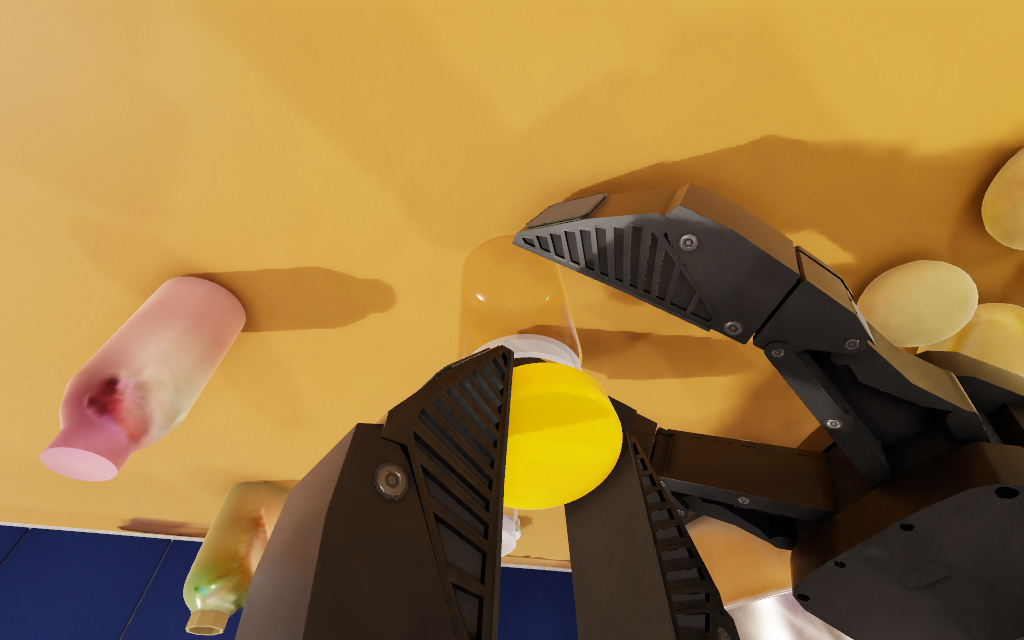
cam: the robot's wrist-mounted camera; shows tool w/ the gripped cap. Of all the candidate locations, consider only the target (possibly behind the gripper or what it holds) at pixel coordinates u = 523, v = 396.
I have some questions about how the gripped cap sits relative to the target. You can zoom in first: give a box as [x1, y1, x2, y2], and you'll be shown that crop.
[400, 300, 630, 530]
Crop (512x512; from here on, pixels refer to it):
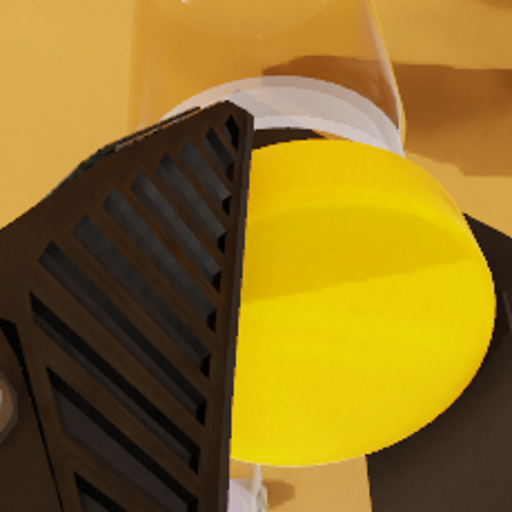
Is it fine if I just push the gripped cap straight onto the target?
No. Swing the gripped cap's tail end 4° left and 13° away from the camera, pivoting on its leading end. Move the gripped cap 3 mm left and 2 mm towards the camera. Then slide it straight on.
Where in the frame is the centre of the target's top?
[274, 215]
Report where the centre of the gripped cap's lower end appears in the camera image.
[303, 278]
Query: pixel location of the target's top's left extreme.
[134, 231]
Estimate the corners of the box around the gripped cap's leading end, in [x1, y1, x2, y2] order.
[132, 133, 468, 401]
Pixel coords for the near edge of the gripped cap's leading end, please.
[284, 136]
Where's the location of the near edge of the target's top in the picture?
[261, 116]
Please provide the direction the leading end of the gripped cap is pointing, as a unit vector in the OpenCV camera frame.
[-0.11, -0.45, 0.89]
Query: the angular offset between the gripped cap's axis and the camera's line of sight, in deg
42°
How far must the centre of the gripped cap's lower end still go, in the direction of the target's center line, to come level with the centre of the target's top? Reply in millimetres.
9 mm
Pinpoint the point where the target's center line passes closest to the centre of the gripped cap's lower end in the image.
[280, 271]
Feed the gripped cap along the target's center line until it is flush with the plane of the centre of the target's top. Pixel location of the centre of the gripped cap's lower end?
[295, 222]
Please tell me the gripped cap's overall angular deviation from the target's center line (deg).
14°
